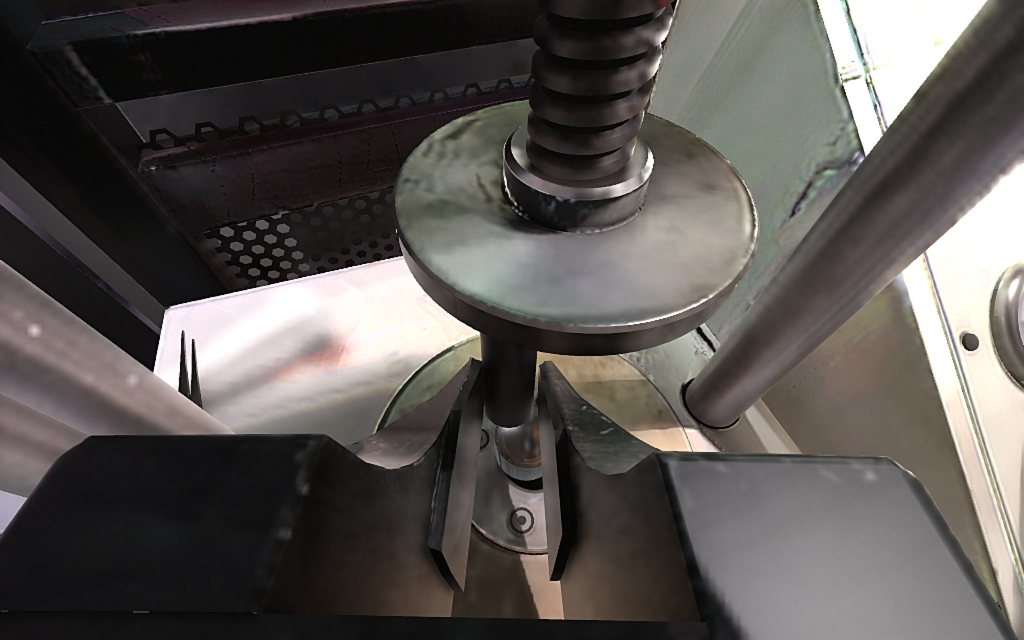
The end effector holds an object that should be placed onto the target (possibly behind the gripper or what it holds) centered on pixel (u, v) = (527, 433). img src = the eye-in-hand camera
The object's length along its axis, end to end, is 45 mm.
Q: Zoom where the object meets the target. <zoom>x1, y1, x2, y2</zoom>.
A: <zoom>430, 320, 610, 500</zoom>
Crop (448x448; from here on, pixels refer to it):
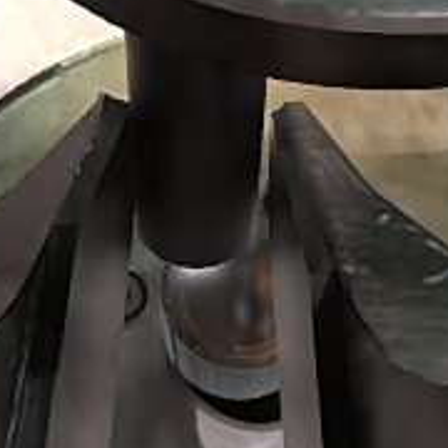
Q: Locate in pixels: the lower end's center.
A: [196, 218]
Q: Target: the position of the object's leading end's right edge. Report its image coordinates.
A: [256, 222]
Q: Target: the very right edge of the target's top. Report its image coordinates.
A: [325, 287]
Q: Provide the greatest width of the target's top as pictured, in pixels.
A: 165
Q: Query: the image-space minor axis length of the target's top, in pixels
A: 156
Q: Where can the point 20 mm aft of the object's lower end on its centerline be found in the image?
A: [196, 132]
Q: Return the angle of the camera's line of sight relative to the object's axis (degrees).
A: 35
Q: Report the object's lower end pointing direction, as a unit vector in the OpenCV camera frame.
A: [-0.01, 0.73, 0.68]
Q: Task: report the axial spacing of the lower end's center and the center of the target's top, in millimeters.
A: 4.3
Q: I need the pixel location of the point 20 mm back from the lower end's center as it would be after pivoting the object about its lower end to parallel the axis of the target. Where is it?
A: [197, 155]
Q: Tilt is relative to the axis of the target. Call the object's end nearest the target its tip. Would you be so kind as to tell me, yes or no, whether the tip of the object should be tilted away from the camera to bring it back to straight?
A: Yes
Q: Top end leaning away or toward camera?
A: away
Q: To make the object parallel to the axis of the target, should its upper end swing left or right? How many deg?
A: 1° right
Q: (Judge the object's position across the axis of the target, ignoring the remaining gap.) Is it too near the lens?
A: No
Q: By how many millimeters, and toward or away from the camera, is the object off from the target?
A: 7.4 mm away from the camera.
